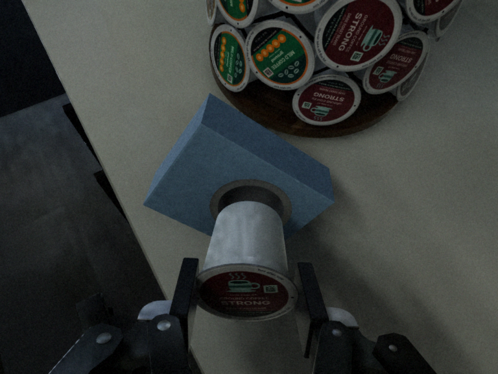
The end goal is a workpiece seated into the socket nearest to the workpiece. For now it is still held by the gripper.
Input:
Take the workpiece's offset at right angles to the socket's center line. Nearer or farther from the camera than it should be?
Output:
nearer
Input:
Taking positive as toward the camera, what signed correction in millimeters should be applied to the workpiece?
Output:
-6 mm
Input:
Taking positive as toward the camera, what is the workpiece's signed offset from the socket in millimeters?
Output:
+6 mm
